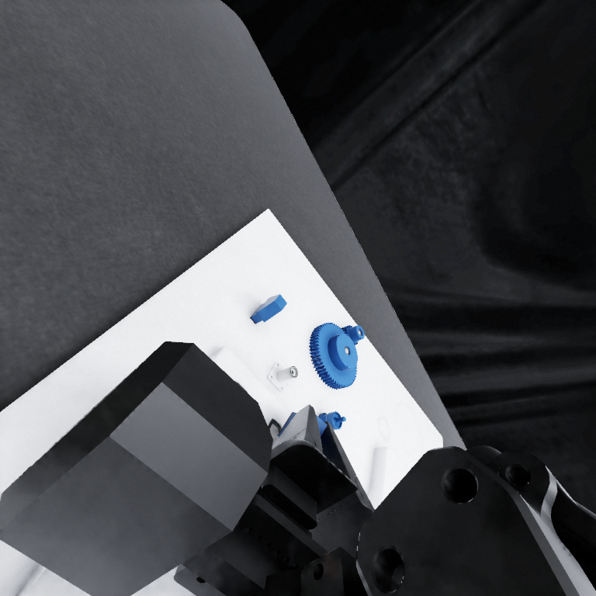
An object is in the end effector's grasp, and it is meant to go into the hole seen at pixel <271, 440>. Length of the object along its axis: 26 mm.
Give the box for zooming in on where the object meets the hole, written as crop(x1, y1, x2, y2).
crop(230, 390, 330, 490)
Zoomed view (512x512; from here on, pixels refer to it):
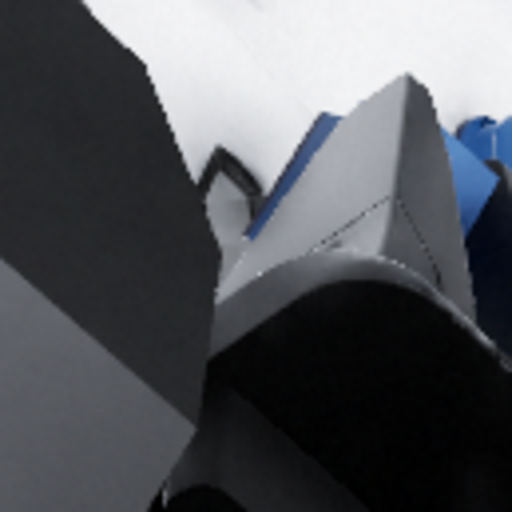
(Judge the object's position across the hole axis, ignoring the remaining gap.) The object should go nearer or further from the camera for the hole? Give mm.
Nearer, 8.8 mm.
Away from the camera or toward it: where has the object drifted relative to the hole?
Away from it
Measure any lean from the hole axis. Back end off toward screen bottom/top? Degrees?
Toward screen bottom, 13°
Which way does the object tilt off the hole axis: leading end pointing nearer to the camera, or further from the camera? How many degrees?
further, 18°
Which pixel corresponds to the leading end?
(305, 192)
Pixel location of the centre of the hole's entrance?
(216, 257)
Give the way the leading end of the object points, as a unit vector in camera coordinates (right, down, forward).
[-0.50, 0.22, 0.84]
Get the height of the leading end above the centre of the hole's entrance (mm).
7.9 mm
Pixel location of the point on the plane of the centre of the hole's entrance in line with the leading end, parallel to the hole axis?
(261, 199)
